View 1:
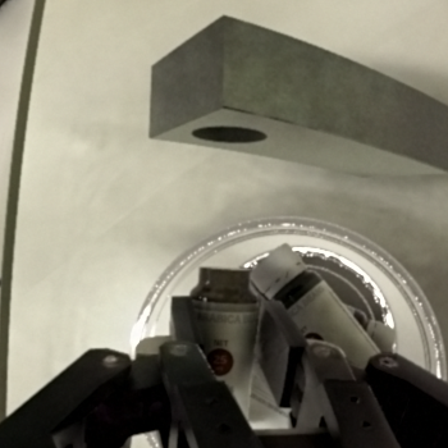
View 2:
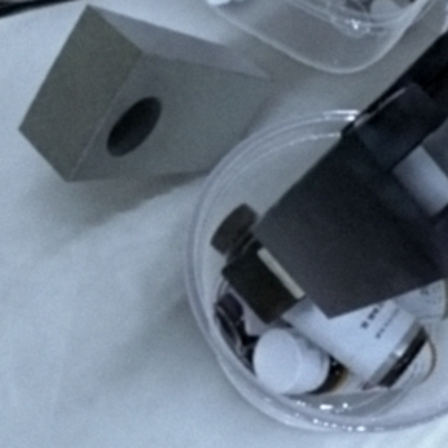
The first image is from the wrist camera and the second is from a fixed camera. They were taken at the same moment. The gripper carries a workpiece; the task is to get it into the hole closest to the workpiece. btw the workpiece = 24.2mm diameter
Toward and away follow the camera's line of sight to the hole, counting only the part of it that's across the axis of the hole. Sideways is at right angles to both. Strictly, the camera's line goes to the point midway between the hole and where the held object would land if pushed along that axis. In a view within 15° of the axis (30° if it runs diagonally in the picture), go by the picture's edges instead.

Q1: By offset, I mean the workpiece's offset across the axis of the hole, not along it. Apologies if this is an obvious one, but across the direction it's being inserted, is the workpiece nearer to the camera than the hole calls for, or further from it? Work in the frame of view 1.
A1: further
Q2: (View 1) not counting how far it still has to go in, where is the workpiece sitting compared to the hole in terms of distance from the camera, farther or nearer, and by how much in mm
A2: farther, 7 mm
